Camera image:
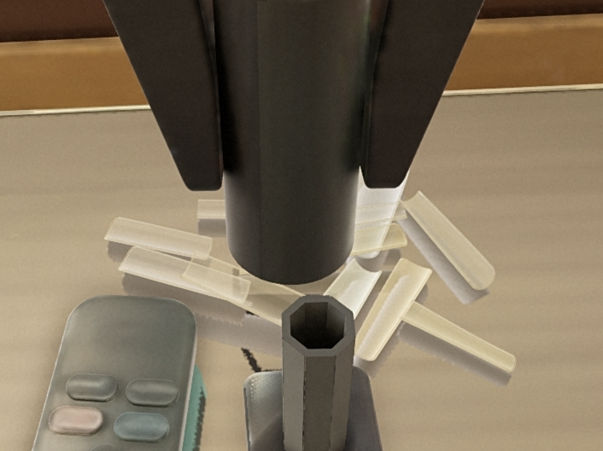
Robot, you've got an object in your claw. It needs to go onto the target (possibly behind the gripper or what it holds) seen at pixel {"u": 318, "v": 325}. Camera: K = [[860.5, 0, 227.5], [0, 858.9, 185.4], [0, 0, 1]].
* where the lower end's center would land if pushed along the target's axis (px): (290, 359)
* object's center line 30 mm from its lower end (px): (291, 55)
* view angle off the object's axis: 41°
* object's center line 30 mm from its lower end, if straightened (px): (289, 58)
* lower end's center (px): (290, 234)
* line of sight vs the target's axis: 34°
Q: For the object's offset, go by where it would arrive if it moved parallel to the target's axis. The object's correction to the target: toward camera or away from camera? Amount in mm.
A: Away from camera, 6.9 mm.
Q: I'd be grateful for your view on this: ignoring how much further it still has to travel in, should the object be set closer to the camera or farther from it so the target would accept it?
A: farther
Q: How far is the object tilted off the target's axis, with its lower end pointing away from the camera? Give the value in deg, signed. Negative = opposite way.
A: -1
